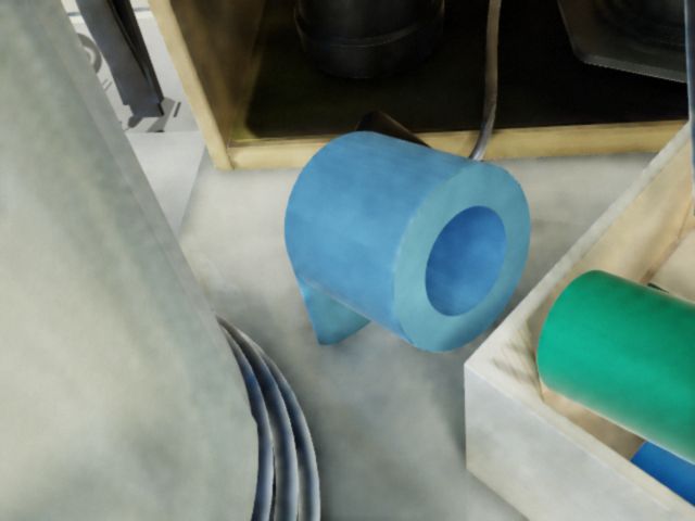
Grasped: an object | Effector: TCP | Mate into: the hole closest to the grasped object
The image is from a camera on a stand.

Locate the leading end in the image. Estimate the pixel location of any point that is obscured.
(576, 330)
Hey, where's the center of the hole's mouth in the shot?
(467, 262)
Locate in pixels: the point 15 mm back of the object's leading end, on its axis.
(642, 358)
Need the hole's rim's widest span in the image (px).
116
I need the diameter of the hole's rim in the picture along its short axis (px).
72
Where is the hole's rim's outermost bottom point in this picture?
(443, 315)
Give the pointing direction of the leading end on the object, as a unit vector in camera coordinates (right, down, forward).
[-0.61, -0.29, 0.73]
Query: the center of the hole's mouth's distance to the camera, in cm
18.3 cm
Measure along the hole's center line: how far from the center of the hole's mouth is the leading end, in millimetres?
38.0 mm
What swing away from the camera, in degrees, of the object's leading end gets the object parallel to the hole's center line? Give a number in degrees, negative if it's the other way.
-1
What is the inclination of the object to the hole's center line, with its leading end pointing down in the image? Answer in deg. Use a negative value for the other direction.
1
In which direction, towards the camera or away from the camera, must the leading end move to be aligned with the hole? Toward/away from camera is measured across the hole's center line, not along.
away
